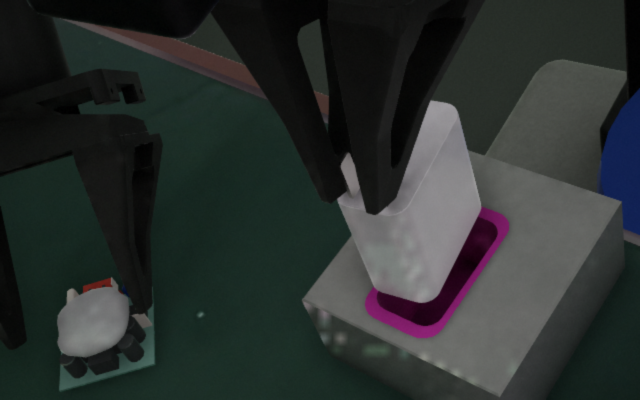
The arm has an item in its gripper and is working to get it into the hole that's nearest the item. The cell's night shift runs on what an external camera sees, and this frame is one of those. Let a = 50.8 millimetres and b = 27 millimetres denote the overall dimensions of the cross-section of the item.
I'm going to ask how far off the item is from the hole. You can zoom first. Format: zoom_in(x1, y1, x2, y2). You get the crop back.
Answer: zoom_in(370, 110, 600, 340)
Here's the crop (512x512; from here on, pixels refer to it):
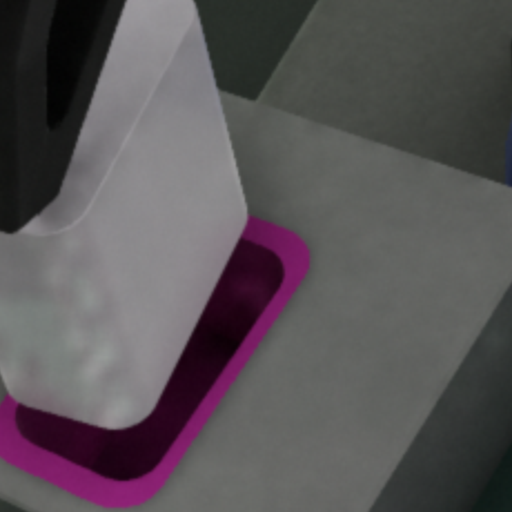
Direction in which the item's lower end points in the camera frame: [0.28, 0.63, 0.73]
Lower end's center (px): (128, 296)
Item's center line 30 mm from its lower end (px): (90, 183)
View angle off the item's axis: 38.7°
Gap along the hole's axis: 0.72 cm
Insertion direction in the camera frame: [0.27, 0.63, 0.73]
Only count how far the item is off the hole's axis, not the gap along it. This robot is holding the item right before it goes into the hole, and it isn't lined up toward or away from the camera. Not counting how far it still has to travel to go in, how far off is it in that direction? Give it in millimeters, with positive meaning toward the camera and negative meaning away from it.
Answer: -5.3 mm
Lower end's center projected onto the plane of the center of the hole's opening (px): (135, 321)
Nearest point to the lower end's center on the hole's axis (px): (142, 318)
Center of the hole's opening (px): (150, 343)
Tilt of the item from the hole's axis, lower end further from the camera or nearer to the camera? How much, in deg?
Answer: Nearer, 0.6°
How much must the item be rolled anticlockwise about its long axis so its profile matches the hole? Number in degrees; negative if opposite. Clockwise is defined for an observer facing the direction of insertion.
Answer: -8.2
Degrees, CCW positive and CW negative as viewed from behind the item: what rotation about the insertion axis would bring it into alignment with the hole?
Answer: -8.2°
